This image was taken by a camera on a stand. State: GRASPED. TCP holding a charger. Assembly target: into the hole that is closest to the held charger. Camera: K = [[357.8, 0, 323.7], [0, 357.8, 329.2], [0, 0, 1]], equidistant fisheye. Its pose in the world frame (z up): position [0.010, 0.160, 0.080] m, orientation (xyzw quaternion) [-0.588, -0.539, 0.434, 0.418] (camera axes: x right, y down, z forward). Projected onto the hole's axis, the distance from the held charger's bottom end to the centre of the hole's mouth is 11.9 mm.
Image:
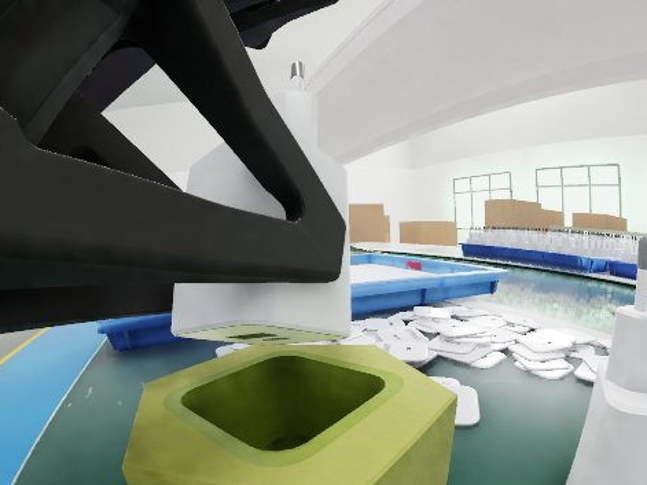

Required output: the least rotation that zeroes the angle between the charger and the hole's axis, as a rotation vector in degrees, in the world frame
[4, 23, 0]

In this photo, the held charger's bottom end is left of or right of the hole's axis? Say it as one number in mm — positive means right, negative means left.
-3

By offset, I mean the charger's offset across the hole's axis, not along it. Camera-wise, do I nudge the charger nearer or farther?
nearer

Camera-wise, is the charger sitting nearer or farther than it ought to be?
farther

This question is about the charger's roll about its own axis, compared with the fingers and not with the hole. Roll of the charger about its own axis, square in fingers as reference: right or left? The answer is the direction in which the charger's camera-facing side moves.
right

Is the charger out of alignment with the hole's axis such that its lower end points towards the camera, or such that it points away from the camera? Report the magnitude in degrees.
23° towards

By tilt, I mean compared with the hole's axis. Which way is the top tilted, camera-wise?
Away from the camera.

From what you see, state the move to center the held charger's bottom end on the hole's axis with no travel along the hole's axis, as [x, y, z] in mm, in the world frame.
[3.4, 3.9, 0.0]

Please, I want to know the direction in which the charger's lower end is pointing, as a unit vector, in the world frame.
[0.39, -0.07, -0.92]

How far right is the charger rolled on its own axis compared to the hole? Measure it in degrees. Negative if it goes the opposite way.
+2

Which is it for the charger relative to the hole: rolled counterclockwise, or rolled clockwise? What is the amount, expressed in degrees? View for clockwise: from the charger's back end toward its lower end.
2° counterclockwise

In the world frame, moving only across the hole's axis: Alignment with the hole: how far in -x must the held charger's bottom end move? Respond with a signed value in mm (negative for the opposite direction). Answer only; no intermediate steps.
-3

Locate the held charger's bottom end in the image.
(260, 337)

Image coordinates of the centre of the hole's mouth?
(281, 390)

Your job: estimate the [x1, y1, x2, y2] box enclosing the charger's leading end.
[162, 322, 361, 346]

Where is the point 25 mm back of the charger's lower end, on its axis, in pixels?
(263, 234)

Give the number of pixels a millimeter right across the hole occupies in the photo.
4.4

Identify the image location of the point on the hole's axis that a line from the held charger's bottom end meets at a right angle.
(275, 341)

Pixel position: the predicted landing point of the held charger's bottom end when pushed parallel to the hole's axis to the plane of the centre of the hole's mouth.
(266, 385)

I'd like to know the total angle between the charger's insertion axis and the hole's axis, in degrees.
24
